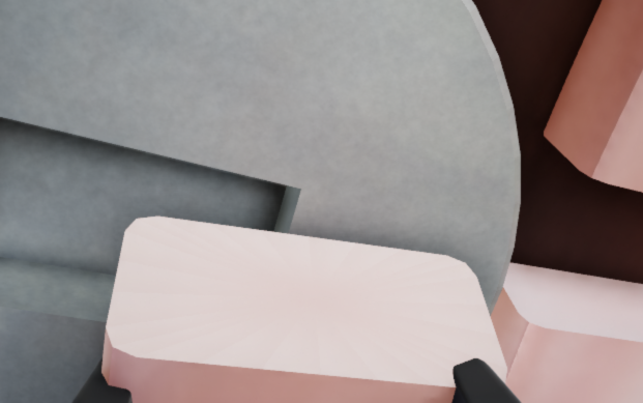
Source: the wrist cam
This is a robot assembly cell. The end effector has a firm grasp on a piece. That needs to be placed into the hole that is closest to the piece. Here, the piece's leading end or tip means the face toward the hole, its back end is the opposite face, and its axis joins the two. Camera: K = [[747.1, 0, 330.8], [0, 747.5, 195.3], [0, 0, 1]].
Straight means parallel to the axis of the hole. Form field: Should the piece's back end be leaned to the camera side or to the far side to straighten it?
The back end should be leaned 13° to the camera side.

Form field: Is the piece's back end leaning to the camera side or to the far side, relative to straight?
The back end leans 13° to the far side.

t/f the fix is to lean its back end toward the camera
true

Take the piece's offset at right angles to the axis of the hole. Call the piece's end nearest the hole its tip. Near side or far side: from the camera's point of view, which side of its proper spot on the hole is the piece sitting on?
Far side

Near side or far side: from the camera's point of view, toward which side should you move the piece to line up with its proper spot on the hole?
Near side

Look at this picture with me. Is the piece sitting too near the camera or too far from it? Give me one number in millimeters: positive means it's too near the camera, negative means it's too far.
-3 mm

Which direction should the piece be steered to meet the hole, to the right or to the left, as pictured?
It should be steered to the left.

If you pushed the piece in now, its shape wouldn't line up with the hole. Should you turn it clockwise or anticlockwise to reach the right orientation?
Turn it clockwise.

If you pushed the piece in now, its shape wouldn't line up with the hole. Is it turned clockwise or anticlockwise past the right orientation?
It's turned anticlockwise past it.
